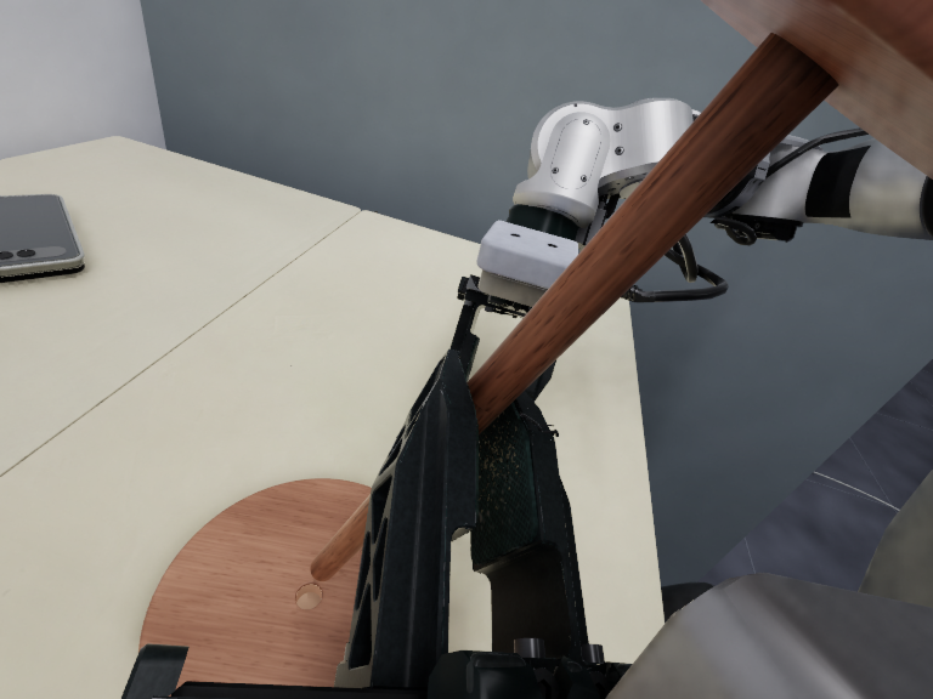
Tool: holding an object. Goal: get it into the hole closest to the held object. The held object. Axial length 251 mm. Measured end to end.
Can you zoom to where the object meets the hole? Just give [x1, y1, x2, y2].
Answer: [240, 470, 390, 620]
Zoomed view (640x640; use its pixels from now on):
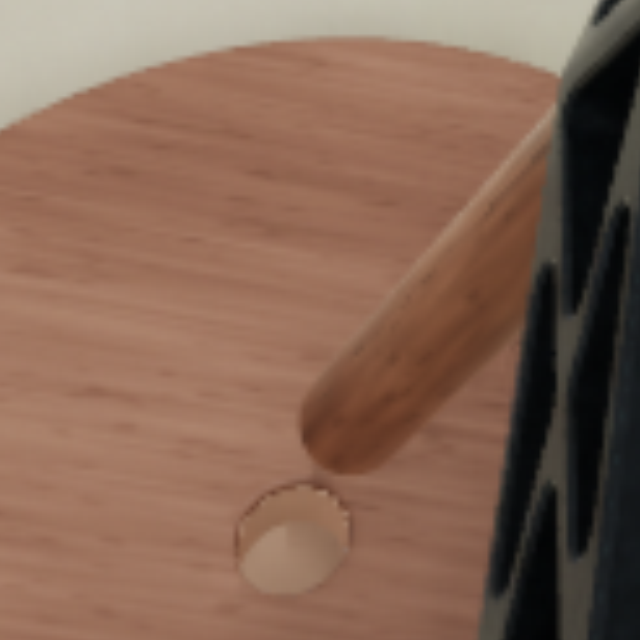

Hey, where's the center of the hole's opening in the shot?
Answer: [293, 536]

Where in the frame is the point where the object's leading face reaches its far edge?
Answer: [356, 361]

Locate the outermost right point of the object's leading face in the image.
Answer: [407, 416]

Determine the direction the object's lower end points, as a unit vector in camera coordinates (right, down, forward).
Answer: [-0.48, 0.60, 0.64]

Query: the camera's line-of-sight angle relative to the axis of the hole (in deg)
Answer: 24.2

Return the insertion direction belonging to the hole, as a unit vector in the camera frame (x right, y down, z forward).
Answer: [-0.20, 0.78, 0.59]

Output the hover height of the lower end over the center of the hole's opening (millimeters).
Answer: 33.1

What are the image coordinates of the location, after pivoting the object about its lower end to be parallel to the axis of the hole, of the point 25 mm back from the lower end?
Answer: [357, 298]

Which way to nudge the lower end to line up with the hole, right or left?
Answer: Left

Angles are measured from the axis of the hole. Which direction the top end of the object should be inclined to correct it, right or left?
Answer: It should be inclined to the left.

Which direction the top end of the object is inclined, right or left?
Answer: It is inclined to the right.

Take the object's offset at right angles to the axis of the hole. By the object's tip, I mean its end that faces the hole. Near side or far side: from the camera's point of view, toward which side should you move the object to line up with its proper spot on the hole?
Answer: Far side

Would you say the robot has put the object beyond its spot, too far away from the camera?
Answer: No

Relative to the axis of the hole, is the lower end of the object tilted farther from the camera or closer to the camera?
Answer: Farther

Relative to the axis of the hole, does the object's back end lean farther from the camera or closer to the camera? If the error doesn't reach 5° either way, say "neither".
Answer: Closer
